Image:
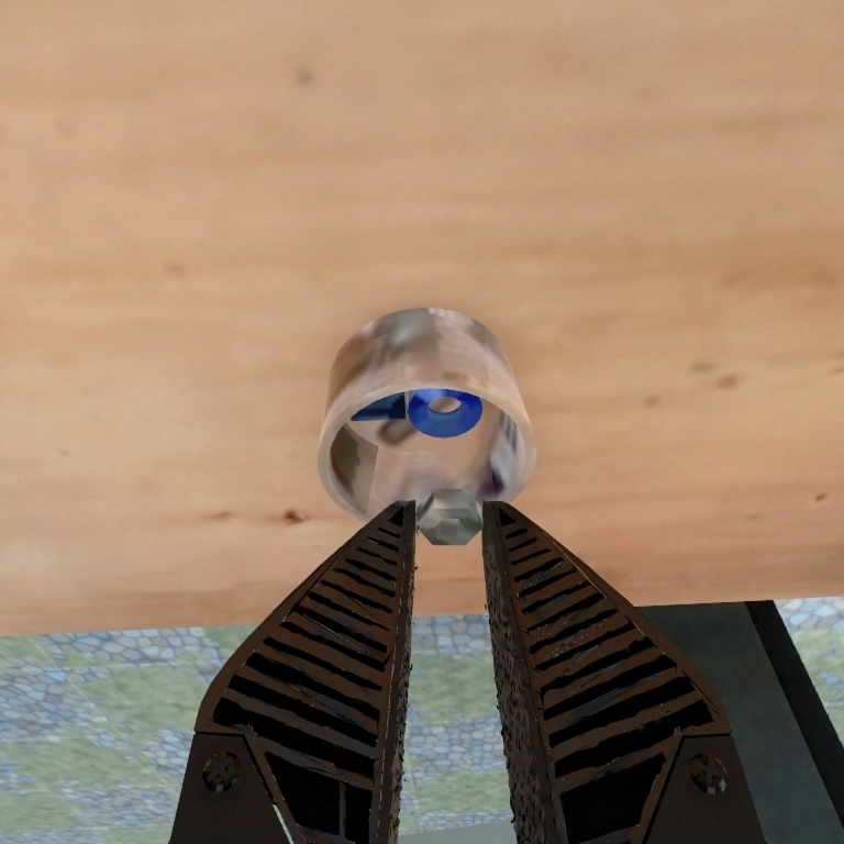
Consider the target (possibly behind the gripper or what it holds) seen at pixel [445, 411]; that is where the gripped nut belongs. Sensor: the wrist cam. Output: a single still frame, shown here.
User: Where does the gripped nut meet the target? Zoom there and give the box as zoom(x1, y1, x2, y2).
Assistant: zoom(320, 330, 560, 570)
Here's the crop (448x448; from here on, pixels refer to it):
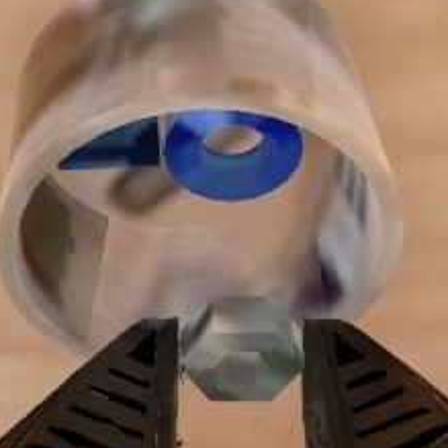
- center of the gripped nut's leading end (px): (241, 331)
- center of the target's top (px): (233, 151)
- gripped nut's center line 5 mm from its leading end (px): (242, 368)
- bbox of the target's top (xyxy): [164, 97, 302, 202]
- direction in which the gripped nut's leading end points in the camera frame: [0.00, -0.66, 0.75]
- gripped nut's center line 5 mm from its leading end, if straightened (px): (243, 368)
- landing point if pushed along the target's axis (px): (233, 208)

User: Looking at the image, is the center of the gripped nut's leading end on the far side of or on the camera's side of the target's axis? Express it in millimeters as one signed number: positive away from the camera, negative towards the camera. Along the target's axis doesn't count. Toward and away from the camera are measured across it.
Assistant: 8.9

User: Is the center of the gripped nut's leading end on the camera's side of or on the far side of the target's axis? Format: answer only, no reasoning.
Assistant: far side

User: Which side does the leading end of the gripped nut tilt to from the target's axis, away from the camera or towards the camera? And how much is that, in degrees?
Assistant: away, 1°
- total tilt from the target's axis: 1°
